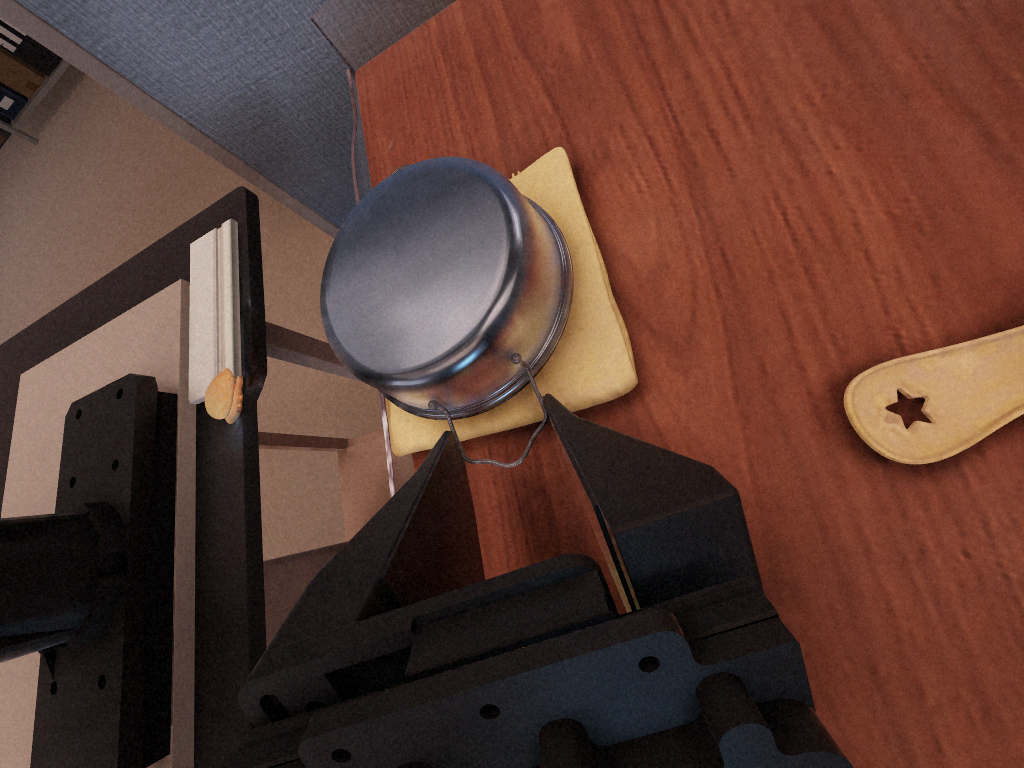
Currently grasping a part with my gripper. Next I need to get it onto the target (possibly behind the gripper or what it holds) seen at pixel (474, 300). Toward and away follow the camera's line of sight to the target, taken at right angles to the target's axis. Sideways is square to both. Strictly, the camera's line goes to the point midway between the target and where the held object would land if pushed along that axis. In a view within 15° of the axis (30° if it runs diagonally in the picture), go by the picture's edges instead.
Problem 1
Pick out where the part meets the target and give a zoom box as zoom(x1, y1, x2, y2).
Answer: zoom(230, 60, 730, 560)
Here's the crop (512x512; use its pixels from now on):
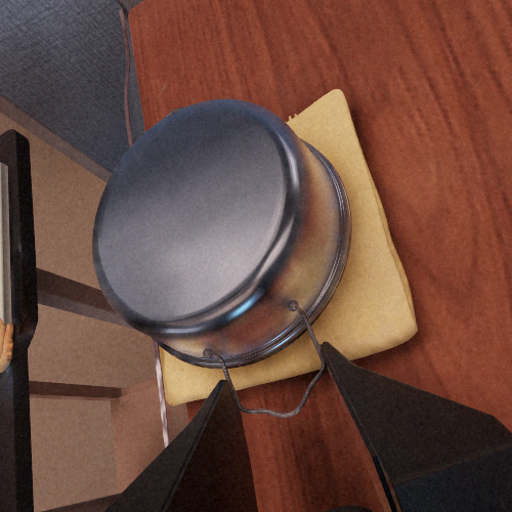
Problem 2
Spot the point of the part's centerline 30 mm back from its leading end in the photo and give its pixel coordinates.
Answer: (185, 210)
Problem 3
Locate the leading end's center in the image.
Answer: (230, 245)
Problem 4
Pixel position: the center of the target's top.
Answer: (250, 246)
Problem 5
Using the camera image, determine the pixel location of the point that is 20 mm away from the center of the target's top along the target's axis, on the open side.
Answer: (224, 225)
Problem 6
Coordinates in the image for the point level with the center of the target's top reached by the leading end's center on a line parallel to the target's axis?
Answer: (233, 247)
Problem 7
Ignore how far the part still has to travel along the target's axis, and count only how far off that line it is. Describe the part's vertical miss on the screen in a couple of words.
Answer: Too far down
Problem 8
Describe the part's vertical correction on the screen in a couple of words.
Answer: Move it up
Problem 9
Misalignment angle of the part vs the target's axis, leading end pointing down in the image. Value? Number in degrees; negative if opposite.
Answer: 1
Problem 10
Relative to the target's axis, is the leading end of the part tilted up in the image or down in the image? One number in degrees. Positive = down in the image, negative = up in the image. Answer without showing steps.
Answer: 1
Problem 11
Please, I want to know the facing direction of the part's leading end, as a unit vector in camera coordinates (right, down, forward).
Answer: [0.37, 0.20, 0.91]
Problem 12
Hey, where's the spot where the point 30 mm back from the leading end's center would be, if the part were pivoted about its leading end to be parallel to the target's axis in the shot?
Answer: (185, 211)
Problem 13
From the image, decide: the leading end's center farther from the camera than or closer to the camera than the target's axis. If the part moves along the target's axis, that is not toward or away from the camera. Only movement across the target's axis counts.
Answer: Farther
